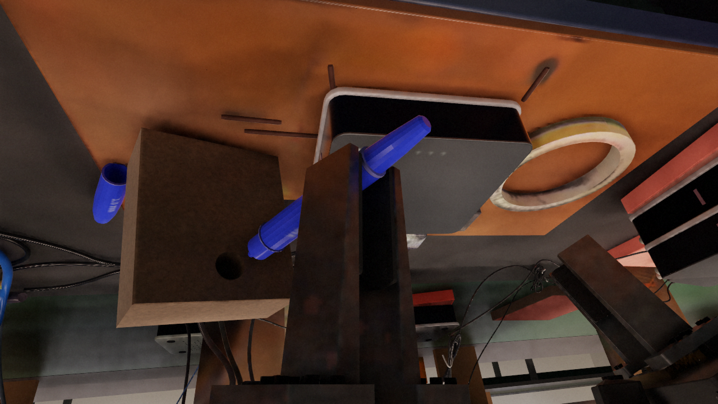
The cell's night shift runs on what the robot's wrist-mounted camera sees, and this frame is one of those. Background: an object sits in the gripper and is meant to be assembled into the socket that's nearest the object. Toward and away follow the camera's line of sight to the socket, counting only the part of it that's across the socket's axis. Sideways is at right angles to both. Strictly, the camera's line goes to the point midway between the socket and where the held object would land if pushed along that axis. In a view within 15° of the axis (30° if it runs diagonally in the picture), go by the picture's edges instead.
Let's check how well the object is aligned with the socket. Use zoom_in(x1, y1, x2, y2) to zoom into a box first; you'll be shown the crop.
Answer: zoom_in(190, 190, 310, 310)
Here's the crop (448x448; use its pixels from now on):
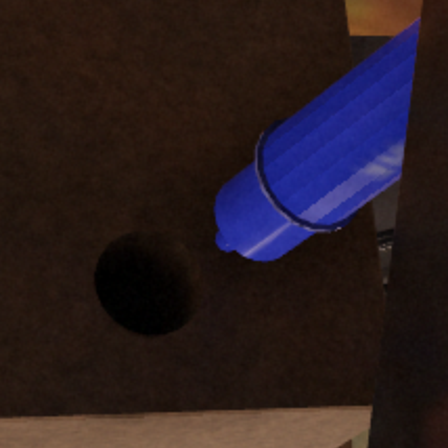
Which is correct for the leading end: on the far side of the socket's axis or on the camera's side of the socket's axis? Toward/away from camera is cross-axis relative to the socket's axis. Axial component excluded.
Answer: Far side
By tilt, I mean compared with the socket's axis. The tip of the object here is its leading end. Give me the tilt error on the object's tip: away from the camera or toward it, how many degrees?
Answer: Toward the camera, 7.1°
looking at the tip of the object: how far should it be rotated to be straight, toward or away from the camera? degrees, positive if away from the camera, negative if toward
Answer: +7.1°
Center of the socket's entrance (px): [150, 282]
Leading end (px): [222, 243]
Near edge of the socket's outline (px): [111, 318]
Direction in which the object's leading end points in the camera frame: [-0.69, 0.47, 0.55]
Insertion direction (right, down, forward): [-0.59, 0.47, 0.66]
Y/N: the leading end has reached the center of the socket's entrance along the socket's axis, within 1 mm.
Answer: No
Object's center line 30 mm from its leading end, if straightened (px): [325, 146]
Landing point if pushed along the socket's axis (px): [207, 257]
